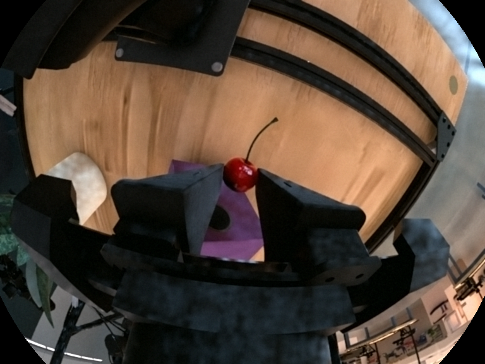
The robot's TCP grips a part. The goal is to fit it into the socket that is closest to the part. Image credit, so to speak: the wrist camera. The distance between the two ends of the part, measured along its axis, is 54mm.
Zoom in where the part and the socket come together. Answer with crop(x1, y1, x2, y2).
crop(130, 90, 320, 280)
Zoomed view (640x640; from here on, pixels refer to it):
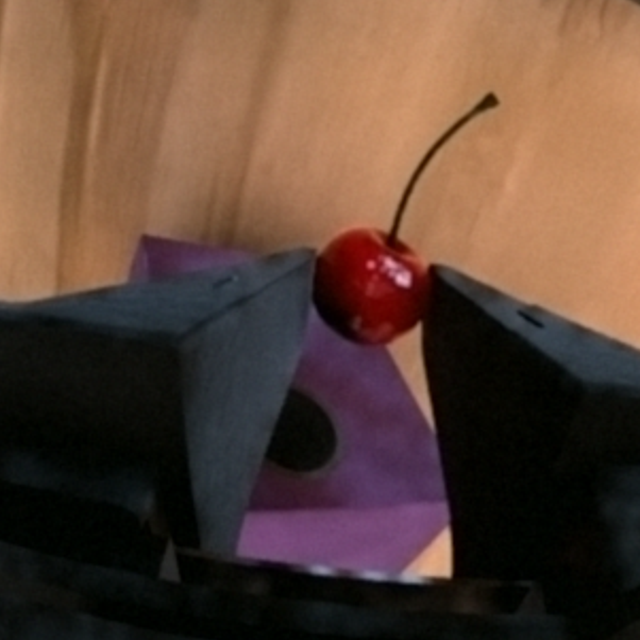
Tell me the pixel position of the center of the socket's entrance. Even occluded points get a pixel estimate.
(290,426)
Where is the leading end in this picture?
(345,330)
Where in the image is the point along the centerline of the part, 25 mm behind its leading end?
(405,222)
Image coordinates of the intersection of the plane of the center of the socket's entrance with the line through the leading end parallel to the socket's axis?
(286,431)
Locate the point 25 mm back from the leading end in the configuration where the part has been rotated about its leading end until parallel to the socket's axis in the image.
(405,228)
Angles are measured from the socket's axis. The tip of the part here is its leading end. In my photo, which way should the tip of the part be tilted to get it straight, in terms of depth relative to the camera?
Away from the camera
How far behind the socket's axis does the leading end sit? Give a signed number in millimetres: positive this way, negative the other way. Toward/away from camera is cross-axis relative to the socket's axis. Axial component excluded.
-2.2
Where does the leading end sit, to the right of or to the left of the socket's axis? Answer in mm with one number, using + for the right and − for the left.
0.0
